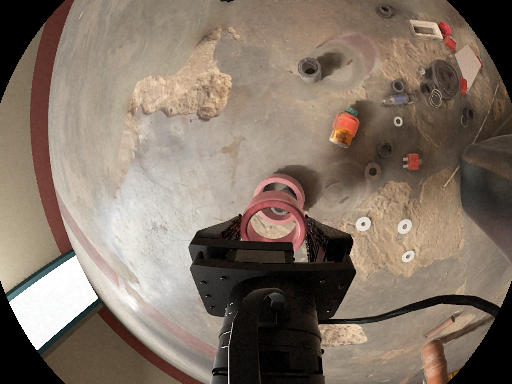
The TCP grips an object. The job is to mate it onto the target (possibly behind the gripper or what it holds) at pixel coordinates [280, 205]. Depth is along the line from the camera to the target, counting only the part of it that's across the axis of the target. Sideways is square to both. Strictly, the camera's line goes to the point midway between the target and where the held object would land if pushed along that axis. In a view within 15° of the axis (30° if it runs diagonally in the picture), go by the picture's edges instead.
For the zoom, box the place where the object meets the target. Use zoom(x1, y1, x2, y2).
zoom(220, 160, 330, 270)
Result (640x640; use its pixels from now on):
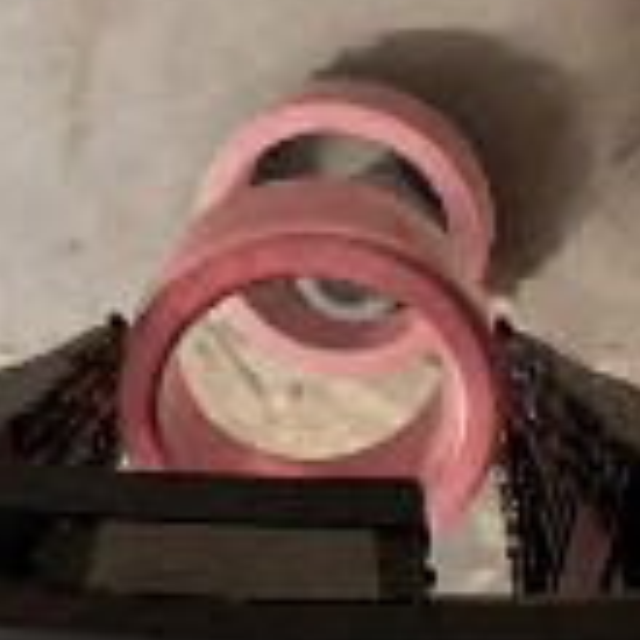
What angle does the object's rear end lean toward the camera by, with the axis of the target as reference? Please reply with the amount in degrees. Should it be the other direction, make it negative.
+6
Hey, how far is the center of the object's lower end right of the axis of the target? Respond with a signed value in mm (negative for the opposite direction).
+0.6
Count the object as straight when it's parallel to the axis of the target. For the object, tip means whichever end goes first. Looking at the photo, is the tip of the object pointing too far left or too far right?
It's pointing too far left.
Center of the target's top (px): (350, 267)
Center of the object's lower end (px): (311, 343)
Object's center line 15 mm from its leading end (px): (311, 379)
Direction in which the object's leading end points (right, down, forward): [0.09, -0.32, 0.94]
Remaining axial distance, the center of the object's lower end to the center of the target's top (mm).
Hard to tell at this size: roughly 28 to 54 mm. A closer look would help.
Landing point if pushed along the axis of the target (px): (352, 268)
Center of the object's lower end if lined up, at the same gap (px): (309, 341)
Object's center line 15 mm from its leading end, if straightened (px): (291, 378)
